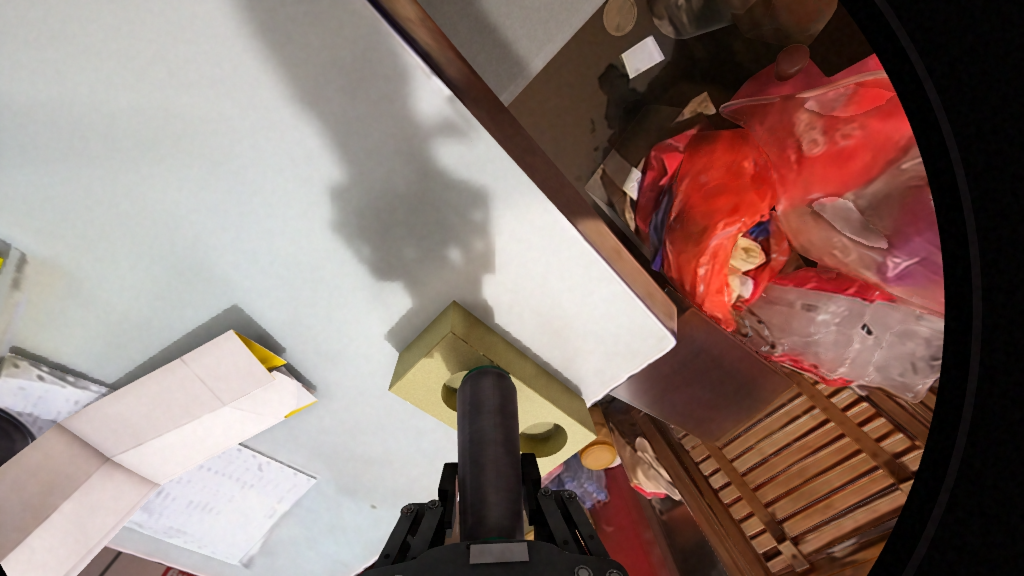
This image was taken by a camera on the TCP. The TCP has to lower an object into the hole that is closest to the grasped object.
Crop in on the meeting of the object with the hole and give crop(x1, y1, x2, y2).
crop(290, 290, 570, 570)
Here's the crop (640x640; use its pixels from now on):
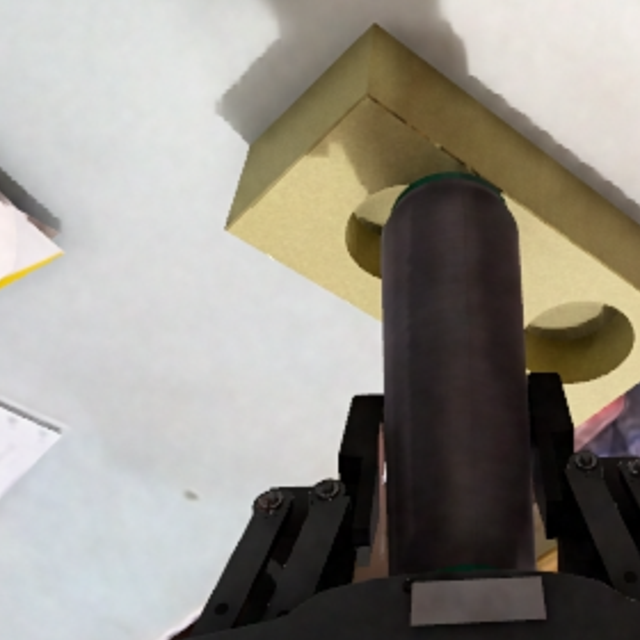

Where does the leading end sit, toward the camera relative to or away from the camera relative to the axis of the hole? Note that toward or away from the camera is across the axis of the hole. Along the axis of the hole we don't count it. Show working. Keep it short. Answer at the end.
Leading end at (449, 219), hole at (411, 236)
Gap along the axis ≈ 6.6 mm
Pushed straight in, it lands at (449, 204)
Its miss has a component of 30.6 px toward the camera
Scale that way ≈ 2.56 px/mm
Offset = 30.6 / 2.56 = 12.0 mm
Answer: Toward

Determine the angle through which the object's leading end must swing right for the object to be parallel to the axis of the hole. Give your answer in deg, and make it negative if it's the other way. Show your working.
Leading end at (449, 219)
50 mm back along its center line: (455, 363)
If it were straight, that would be at (455, 366)
The difference has a component of 0.2 px left
At about 4.24 px/mm, that's 0.2 / 4.24 = 0.0 mm
Its back end leans asin(0.0 / 50) = 0° that way
Answer: 0

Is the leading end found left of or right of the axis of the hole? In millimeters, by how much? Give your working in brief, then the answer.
Leading end at (449, 219), hole at (411, 236)
Gap along the axis ≈ 6.6 mm
Pushed straight in, it lands at (449, 204)
Its miss has a component of 38.1 px right
Scale that way ≈ 3.34 px/mm
Offset = 38.1 / 3.34 = 11.4 mm
Answer: Right, 11.4 mm

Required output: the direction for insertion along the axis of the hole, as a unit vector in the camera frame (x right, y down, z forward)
[-0.09, -0.45, 0.89]

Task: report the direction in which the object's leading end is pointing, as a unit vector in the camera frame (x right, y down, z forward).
[-0.09, -0.43, 0.90]
